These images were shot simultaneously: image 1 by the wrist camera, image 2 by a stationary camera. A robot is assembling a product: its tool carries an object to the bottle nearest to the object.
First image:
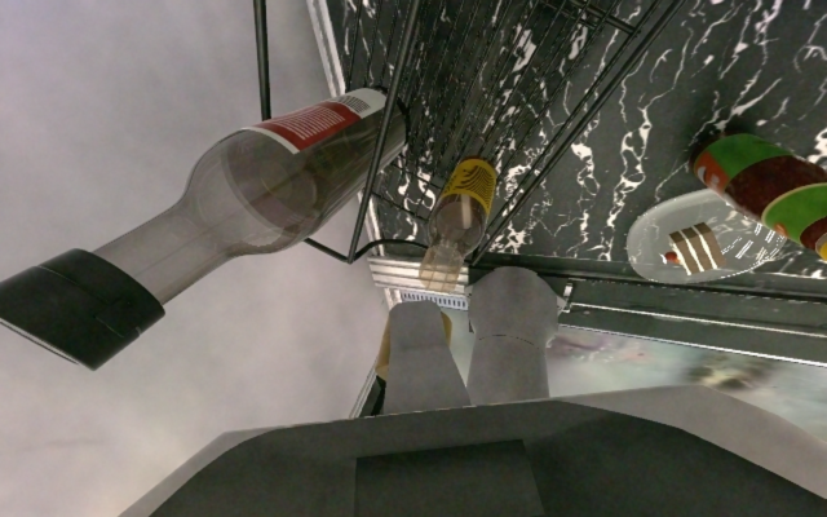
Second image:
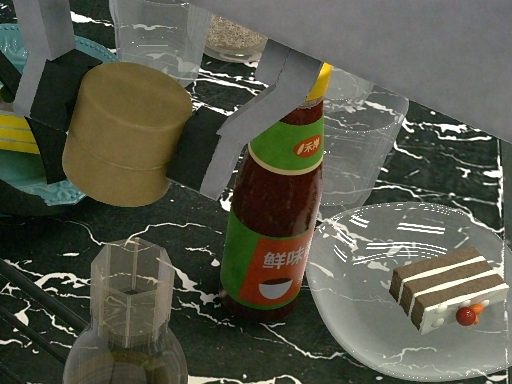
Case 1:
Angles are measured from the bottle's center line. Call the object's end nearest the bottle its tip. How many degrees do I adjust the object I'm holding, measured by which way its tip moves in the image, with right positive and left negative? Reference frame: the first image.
9.6°
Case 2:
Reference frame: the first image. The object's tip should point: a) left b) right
b
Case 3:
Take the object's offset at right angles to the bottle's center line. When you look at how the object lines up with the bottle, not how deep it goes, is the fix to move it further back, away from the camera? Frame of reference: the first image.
Yes
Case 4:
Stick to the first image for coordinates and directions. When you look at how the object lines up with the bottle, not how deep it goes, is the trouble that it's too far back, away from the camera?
No
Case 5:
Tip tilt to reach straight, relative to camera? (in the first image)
6.3° away from the camera.
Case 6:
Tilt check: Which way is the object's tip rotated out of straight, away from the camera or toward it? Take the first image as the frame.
The tip is rotated 6.3° toward the camera.
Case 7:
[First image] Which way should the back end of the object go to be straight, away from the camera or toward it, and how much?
Toward the camera, 6.3 degrees.
